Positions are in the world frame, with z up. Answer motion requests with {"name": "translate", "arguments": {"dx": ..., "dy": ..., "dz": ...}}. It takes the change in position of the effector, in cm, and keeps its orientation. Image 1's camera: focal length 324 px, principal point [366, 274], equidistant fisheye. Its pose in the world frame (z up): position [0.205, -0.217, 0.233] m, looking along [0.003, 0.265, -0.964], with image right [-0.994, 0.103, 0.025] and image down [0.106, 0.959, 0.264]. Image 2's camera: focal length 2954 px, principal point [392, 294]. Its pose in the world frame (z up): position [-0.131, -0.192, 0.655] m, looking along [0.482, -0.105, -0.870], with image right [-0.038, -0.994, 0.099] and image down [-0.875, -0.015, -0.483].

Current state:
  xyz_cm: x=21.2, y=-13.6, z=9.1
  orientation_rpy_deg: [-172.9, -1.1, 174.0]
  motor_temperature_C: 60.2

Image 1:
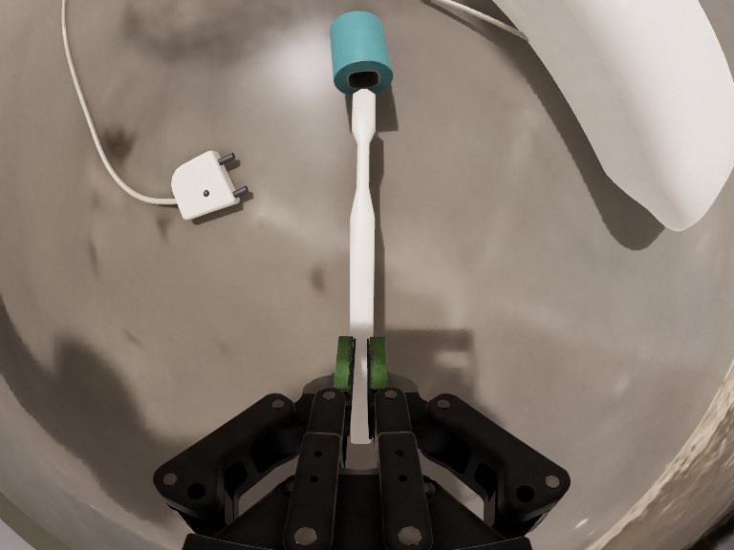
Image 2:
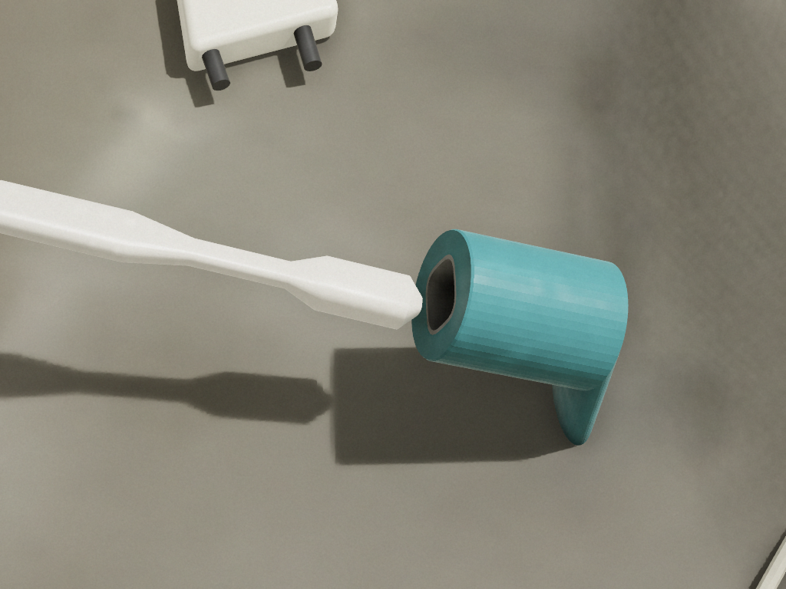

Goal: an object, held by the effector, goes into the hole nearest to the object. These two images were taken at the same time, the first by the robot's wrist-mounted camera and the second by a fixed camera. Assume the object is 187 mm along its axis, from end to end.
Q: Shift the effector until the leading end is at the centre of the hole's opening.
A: {"name": "translate", "arguments": {"dx": 0.0, "dy": -0.4, "dz": 0.6}}
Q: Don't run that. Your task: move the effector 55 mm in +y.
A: {"name": "translate", "arguments": {"dx": 0.0, "dy": 5.5, "dz": 0.0}}
